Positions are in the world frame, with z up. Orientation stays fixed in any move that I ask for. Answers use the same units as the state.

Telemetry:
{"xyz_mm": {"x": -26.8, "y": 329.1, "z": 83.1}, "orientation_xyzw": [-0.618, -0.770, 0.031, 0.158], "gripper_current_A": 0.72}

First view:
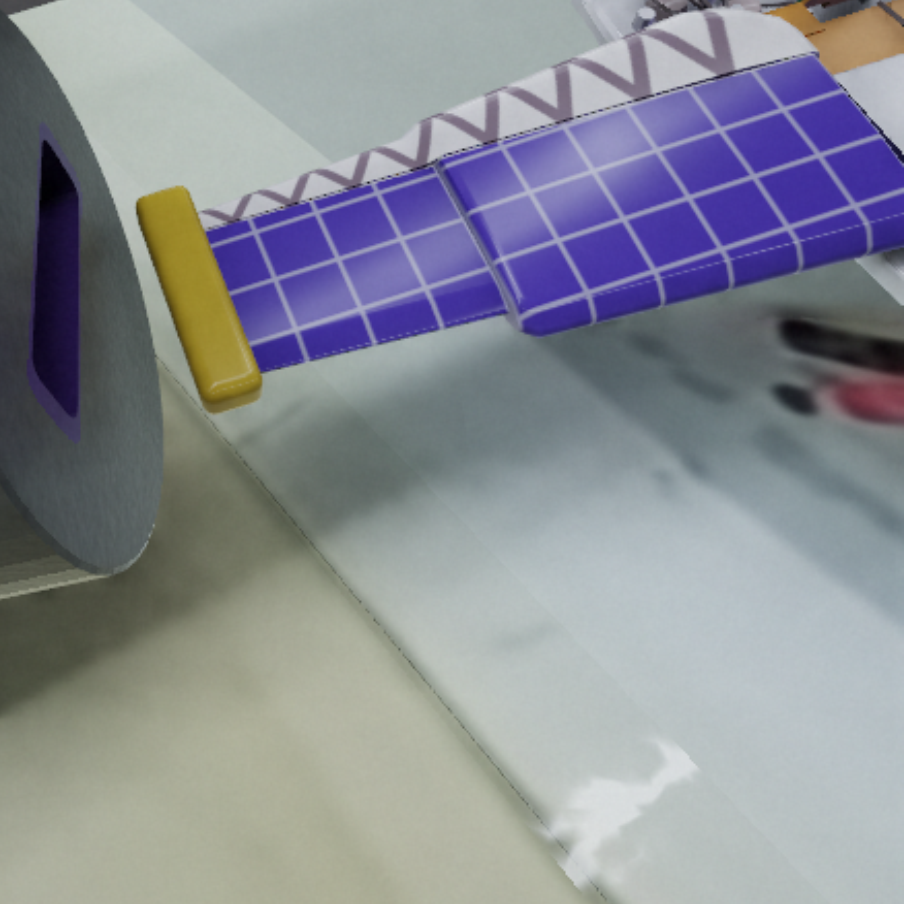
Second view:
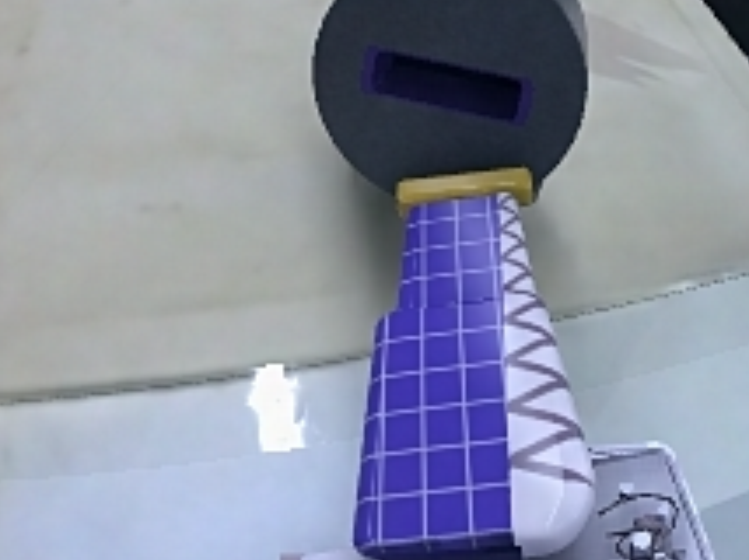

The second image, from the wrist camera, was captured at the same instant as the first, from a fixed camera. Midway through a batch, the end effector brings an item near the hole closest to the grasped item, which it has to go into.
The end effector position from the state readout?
{"x": -26.8, "y": 329.1, "z": 83.1}
